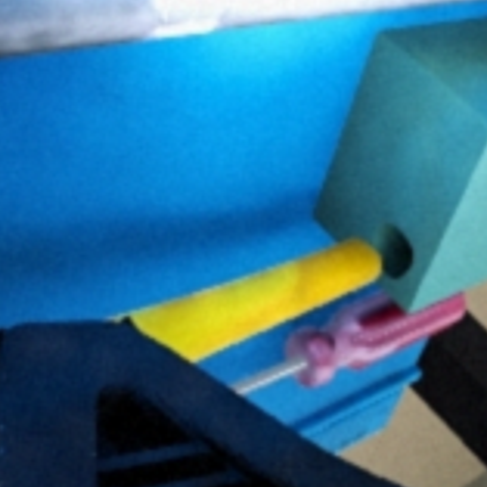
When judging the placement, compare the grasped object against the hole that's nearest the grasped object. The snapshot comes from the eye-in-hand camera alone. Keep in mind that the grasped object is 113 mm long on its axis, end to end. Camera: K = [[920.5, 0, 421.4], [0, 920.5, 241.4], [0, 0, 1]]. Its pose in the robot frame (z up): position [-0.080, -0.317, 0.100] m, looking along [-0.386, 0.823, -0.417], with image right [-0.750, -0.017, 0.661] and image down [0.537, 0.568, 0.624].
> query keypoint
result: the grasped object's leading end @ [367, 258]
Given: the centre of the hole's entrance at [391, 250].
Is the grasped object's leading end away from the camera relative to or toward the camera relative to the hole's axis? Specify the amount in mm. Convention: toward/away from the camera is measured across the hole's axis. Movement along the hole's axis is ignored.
0.2 mm toward

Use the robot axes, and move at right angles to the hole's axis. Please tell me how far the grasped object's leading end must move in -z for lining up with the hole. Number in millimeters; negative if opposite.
-0.1

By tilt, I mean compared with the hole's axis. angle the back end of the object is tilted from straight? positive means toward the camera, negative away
+11°

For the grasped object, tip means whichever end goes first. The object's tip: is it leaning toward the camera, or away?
away

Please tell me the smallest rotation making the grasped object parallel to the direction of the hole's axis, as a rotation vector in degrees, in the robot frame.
[3, 6, 8]

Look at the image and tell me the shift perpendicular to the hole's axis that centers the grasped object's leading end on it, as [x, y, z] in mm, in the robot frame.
[0.1, 0.3, 0.1]

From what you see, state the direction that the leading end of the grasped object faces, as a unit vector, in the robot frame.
[-0.83, 0.54, -0.12]
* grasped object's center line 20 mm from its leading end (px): [297, 285]
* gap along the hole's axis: 6.4 mm
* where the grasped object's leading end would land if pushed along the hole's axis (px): [391, 249]
